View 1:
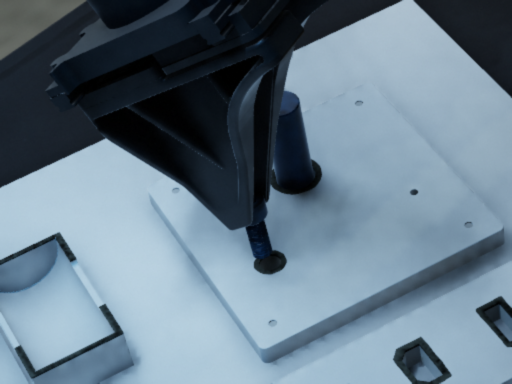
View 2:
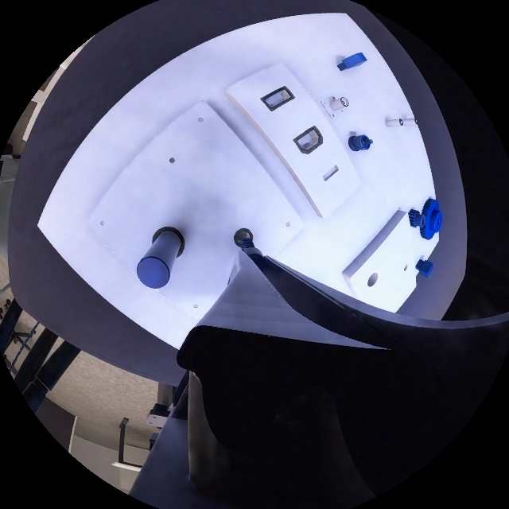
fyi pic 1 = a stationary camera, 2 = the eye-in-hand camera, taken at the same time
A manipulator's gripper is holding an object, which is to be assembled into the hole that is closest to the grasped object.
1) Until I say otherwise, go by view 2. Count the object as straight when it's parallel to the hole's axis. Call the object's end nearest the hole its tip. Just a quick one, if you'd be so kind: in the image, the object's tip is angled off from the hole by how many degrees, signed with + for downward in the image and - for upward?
-4°
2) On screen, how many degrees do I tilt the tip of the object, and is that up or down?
4°, down
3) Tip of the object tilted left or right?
Right
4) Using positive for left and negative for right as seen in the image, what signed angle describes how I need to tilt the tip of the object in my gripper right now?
5°
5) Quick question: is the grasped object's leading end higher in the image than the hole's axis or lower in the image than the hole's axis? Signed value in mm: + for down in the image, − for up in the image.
1.9
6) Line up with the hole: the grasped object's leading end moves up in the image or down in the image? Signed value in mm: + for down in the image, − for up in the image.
-1.9
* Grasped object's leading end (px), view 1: (262, 253)
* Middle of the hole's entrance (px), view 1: (270, 262)
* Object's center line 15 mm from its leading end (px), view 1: (255, 224)
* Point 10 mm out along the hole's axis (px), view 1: (266, 245)
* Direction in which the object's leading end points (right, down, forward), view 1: [0.21, 0.76, 0.61]
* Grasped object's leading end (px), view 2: (246, 243)
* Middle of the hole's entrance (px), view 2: (243, 238)
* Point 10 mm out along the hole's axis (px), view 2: (246, 242)
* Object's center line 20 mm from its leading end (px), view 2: (251, 257)
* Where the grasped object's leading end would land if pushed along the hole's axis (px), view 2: (244, 240)
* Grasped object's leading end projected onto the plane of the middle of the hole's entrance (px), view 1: (265, 263)
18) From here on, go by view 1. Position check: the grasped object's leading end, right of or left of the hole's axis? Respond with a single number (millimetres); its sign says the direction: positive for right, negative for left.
-2.0
